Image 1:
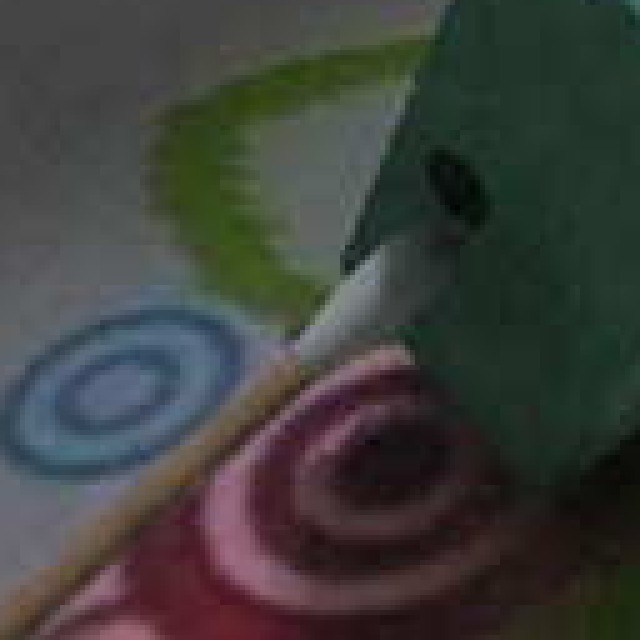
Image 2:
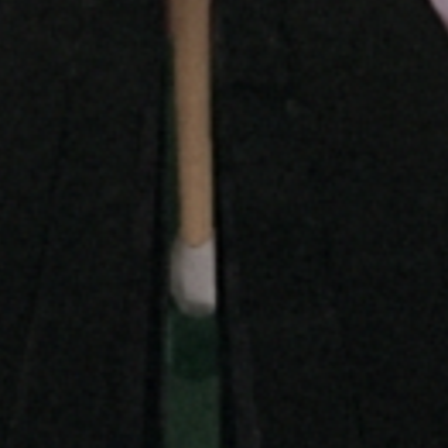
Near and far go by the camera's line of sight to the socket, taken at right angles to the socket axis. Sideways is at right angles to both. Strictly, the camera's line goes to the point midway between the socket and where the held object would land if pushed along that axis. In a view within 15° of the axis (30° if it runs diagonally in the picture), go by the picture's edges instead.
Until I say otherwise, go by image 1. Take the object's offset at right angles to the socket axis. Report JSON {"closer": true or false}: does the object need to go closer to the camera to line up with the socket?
{"closer": true}
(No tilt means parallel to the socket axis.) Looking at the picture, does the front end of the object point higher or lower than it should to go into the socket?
higher
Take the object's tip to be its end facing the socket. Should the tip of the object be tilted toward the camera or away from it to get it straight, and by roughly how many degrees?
Away from the camera, 3.9°
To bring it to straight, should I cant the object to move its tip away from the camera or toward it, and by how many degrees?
Tip away from the camera, 3.9°
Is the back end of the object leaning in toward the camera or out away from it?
away
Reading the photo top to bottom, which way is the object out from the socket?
Toward the bottom
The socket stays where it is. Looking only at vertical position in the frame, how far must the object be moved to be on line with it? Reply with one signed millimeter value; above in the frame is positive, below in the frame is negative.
+2 mm
